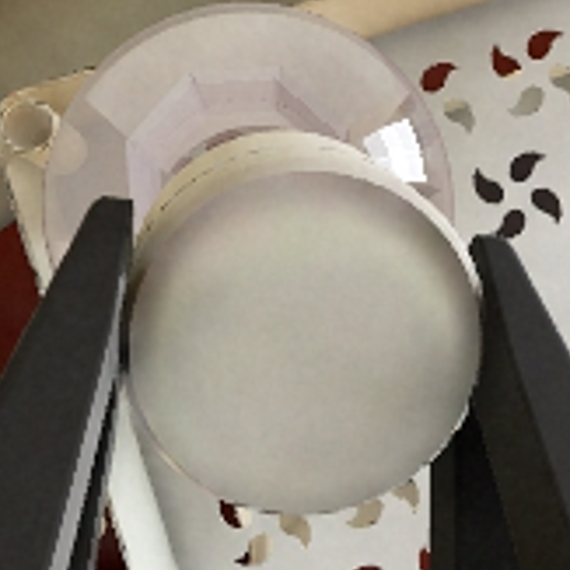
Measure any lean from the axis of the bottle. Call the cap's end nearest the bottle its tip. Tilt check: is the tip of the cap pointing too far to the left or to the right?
left
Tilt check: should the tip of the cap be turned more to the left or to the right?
right
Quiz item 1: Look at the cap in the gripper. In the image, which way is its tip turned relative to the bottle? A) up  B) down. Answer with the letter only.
A
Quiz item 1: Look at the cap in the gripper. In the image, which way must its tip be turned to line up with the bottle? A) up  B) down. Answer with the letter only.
B
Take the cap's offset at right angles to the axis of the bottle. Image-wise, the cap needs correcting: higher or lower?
Higher
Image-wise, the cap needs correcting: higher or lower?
Higher
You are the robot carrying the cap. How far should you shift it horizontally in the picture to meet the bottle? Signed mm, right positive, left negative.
-4.8 mm
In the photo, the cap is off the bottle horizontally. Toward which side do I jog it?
The left side
